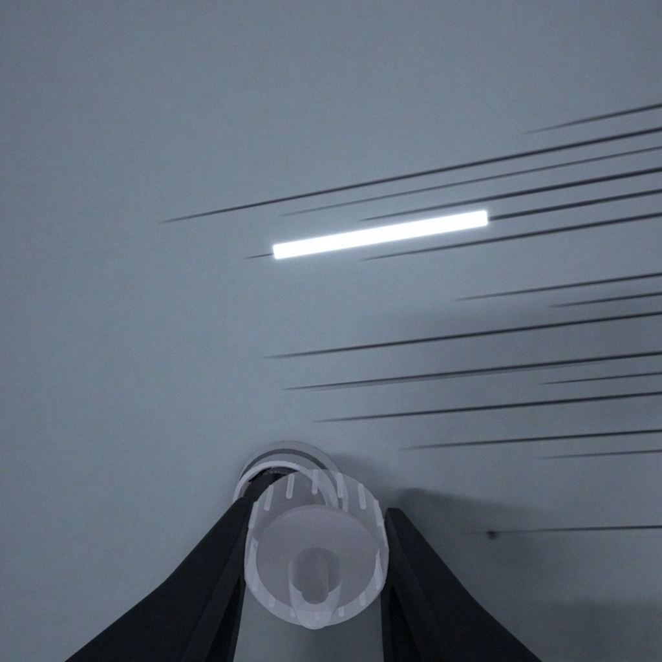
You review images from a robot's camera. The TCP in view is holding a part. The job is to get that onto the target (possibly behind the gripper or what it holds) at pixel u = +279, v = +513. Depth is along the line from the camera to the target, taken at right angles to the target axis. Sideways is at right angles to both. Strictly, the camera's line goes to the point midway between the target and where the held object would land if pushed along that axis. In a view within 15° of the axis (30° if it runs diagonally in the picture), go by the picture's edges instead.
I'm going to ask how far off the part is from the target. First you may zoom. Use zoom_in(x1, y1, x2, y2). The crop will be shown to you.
zoom_in(160, 350, 460, 650)
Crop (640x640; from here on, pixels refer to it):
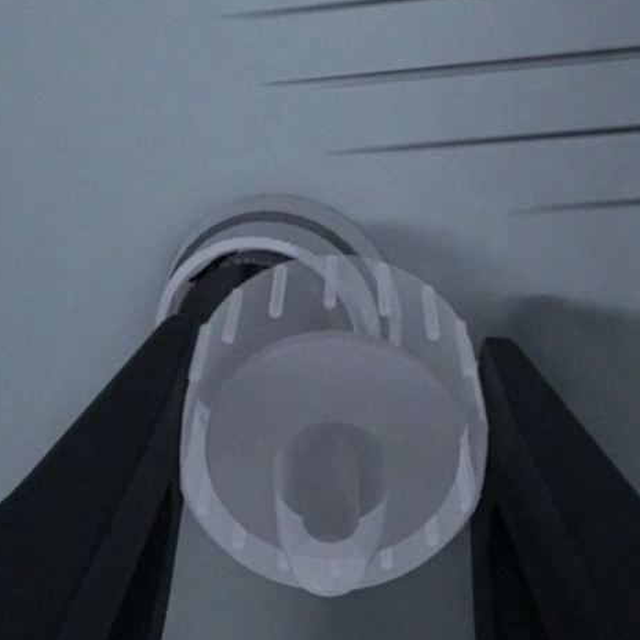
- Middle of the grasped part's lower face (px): (334, 384)
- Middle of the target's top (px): (254, 348)
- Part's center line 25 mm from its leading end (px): (328, 581)
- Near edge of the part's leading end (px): (405, 264)
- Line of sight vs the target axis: 31°
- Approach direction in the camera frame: [0.20, -0.08, 0.98]
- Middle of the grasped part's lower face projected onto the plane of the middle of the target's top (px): (346, 359)
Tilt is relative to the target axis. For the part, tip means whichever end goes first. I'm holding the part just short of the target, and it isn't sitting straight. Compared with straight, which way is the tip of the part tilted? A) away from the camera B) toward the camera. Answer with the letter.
B
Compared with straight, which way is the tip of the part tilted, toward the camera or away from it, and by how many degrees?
Toward the camera, 2°
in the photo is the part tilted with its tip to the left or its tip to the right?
left
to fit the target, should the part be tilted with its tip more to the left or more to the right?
right
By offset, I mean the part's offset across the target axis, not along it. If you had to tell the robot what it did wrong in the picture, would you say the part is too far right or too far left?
I'd say it's too far right.
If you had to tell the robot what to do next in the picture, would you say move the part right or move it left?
I'd say move it left.
